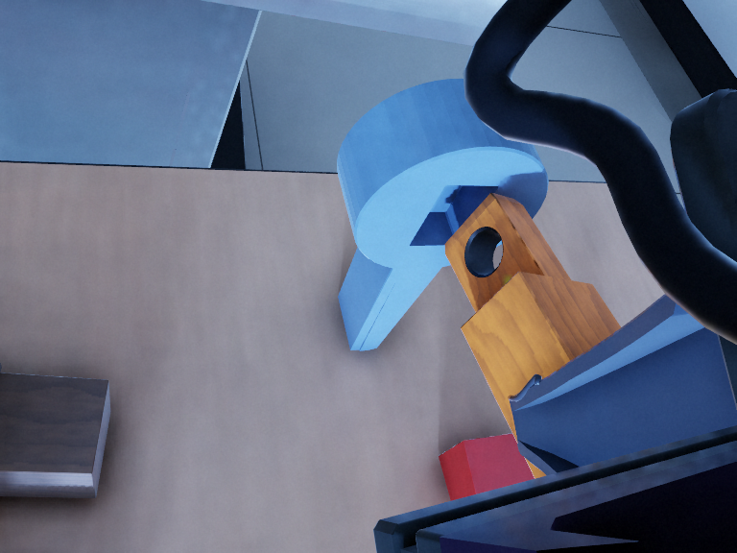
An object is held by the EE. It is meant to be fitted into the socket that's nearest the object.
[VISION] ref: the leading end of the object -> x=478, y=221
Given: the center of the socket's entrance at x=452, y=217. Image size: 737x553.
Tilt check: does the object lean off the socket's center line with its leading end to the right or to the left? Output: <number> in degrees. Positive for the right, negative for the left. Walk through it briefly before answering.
Leading end at x=478, y=221
30 mm back along its center line: x=535, y=319
If it were straight, that would be at x=519, y=329
The difference has a component of 18.1 px to the right
At about 4.59 px/mm, that's 18.1 / 4.59 = 3.9 mm
Its rear end leans asin(3.9 / 30) = 7° that way, so its leading end points to the left
Final answer: -7
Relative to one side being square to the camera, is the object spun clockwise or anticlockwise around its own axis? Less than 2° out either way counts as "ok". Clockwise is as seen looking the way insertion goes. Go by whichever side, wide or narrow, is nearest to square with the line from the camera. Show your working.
Across its leading end, its midline runs from x=454, y=247 to x=503, y=193
Square to the camera, that would run from x=444, y=241 to x=513, y=201
So it's rolled about 30° anticlockwise
Final answer: anticlockwise
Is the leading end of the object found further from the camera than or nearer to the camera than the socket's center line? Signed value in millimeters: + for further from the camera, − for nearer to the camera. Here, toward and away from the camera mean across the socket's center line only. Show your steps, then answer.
Leading end at x=478, y=221, socket at x=452, y=217
Gap along the axis ≈ 1.9 mm
Pushed straight in, it lands at x=476, y=215
Its miss has a component of 6.4 px further from the camera
Scale that way ≈ 2.11 px/mm
Offset = 6.4 / 2.11 = 3.0 mm
Final answer: +3.0
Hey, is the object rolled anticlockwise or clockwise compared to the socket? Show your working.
Across its leading end, its midline runs from x=454, y=247 to x=503, y=193
Matched to the socket, that would run from x=464, y=247 to x=493, y=193
So it's rolled about 18° clockwise
Final answer: clockwise
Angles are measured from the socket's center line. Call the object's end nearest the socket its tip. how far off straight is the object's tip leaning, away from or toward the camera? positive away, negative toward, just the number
+4°
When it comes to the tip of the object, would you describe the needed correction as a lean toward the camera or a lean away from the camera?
Toward
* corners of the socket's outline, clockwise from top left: x=445, y=185, x=499, y=186, x=457, y=245, x=408, y=245
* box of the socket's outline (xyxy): [408, 185, 499, 245]
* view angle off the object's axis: 56°
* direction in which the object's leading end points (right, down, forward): [-0.32, -0.77, 0.56]
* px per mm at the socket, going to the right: 4.1
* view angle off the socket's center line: 58°
